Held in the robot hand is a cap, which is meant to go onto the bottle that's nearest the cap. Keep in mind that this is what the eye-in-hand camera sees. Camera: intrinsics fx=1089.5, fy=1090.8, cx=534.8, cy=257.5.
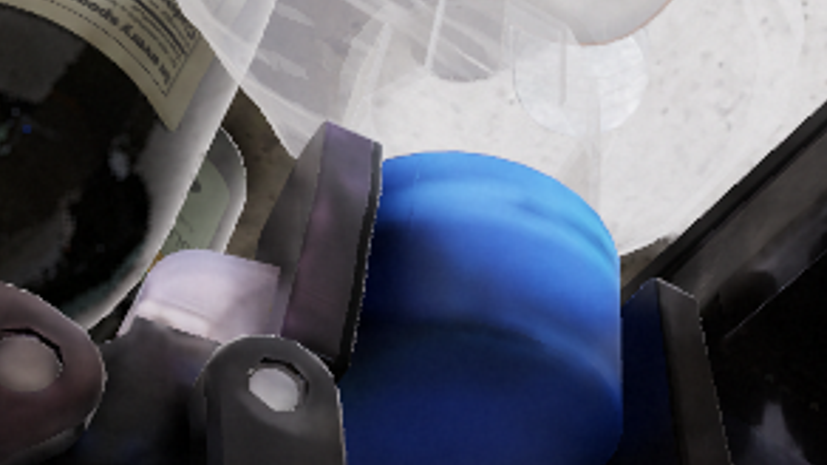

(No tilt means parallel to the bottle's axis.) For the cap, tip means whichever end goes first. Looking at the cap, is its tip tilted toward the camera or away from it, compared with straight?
toward

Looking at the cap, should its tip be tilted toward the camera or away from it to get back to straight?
away

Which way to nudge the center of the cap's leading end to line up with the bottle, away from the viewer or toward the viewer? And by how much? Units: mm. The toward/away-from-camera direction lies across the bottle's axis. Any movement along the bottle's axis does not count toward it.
toward, 7.8 mm
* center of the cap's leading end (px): [461, 263]
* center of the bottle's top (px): [468, 184]
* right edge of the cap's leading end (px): [617, 283]
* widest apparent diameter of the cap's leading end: 318 px
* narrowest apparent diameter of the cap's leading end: 211 px
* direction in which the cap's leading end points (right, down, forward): [0.05, -0.74, 0.67]
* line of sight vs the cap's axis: 48 deg
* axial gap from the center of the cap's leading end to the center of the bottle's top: 7.3 mm
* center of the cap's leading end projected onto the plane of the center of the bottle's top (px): [465, 231]
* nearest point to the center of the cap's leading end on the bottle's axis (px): [464, 215]
